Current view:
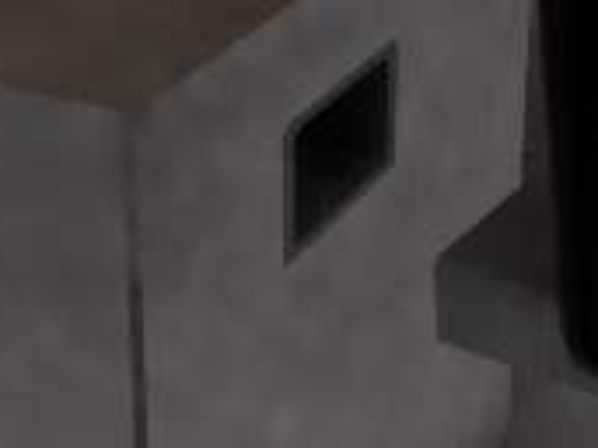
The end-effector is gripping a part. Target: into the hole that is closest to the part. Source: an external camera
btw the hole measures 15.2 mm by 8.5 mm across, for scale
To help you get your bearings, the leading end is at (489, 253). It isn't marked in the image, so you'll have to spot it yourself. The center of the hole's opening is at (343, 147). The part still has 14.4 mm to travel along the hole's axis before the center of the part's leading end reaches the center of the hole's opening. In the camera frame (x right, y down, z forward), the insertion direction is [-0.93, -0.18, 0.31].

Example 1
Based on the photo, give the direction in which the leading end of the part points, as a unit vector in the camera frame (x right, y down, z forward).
[-0.85, -0.24, 0.47]

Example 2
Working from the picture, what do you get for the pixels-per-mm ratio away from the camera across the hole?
5.5

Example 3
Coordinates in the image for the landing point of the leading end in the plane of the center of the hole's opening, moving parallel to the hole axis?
(289, 209)

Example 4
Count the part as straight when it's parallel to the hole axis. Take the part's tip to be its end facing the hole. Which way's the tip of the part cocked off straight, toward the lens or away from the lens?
Away

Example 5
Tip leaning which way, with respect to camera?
Away from the camera.

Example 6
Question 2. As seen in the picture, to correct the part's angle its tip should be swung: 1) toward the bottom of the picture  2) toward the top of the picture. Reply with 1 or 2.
1

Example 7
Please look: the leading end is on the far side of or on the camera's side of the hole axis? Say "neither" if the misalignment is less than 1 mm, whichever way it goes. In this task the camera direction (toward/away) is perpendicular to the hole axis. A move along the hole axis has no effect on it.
camera's side

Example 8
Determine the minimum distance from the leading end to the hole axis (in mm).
8.4 mm
